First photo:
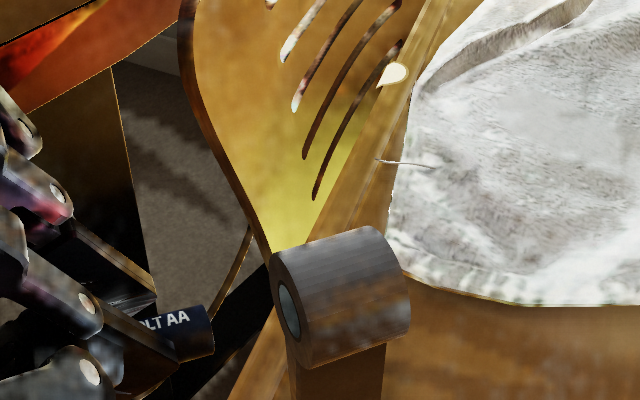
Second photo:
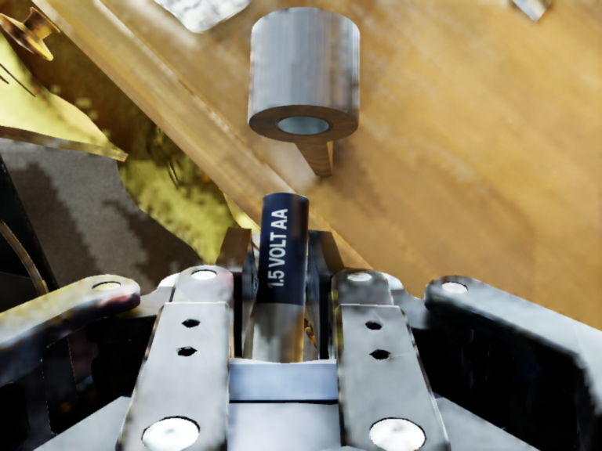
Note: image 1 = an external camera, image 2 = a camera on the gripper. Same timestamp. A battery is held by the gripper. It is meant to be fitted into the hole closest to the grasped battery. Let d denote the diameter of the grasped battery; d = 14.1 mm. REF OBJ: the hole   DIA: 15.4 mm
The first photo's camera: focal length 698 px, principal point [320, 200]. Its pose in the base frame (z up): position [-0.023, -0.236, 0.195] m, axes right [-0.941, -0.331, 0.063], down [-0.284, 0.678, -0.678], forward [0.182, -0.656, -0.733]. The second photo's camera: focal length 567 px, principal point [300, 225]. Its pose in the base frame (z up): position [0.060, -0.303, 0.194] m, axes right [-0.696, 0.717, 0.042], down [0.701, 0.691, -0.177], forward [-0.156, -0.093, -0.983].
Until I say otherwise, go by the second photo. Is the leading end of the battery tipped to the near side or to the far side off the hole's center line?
far side
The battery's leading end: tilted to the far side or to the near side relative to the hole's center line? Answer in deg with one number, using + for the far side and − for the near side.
+3
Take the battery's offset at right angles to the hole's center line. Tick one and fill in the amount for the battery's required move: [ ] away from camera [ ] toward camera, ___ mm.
Toward camera, 2.8 mm
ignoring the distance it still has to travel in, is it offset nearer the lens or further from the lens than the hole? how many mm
further from the lens, 2.8 mm
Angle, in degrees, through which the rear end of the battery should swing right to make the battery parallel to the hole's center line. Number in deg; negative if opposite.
+1
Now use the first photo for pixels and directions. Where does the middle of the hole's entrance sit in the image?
[289, 311]
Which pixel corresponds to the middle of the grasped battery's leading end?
[208, 328]
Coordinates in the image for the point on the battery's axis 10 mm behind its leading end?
[172, 338]
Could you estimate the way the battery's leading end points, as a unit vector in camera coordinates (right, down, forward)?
[0.92, -0.20, 0.34]
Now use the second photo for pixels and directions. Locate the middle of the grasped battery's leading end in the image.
[286, 198]
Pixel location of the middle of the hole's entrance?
[303, 125]
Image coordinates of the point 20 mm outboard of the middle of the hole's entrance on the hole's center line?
[301, 190]
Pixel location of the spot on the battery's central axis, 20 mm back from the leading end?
[282, 263]
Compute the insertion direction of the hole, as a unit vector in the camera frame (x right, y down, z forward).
[0.03, -0.98, 0.18]
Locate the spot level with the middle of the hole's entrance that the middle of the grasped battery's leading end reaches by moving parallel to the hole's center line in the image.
[288, 128]
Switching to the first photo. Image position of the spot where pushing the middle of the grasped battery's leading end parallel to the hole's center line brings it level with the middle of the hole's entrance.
[283, 304]
